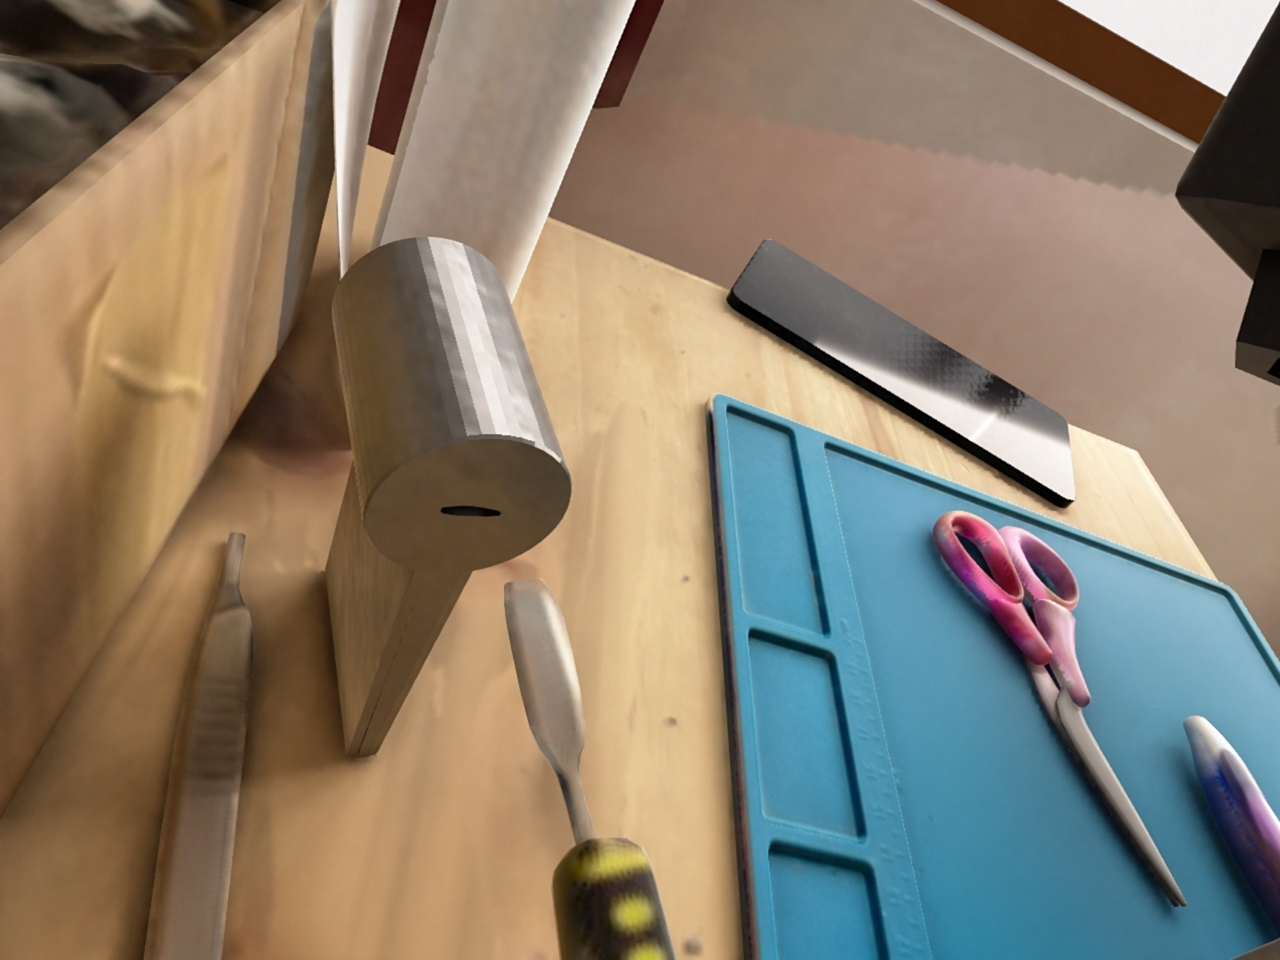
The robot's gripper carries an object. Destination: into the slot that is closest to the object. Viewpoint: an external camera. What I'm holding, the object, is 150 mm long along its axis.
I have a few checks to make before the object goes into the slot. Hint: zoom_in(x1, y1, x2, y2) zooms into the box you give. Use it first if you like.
zoom_in(350, 400, 750, 800)
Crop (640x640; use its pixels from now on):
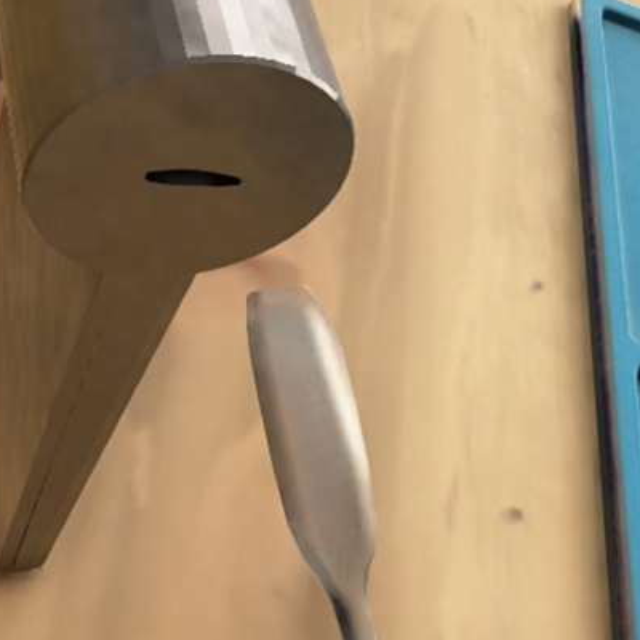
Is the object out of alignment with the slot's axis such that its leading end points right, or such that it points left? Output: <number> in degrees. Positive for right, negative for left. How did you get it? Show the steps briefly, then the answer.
Leading end at [279, 287]
20 mm back along its center line: [337, 507]
If it were straight, that would be at [339, 506]
The difference has a component of 2.2 px left
At about 13.77 px/mm, that's 2.2 / 13.77 = 0.2 mm
Its tail end leans asin(0.2 / 20) = 1° that way, so its leading end points right
=> 1
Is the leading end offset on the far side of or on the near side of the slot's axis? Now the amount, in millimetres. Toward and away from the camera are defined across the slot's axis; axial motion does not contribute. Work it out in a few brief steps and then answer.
Leading end at [279, 287], slot at [194, 177]
Gap along the axis ≈ 14.9 mm
Pushed straight in, it lands at [241, 151]
Its miss has a component of 13.6 px to the near side
Scale that way ≈ 7.12 px/mm
Offset = 13.6 / 7.12 = 1.9 mm
=> near side, 1.9 mm
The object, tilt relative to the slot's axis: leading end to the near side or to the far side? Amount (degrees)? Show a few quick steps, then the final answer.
If it were straight, the object would be seen about 56° from end-on
It's seen about 56° from end-on
Its tail end leans 56 - 56 = 0°
=> 0°
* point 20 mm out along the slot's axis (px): [241, 366]
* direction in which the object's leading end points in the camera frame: [-0.29, -0.74, 0.60]
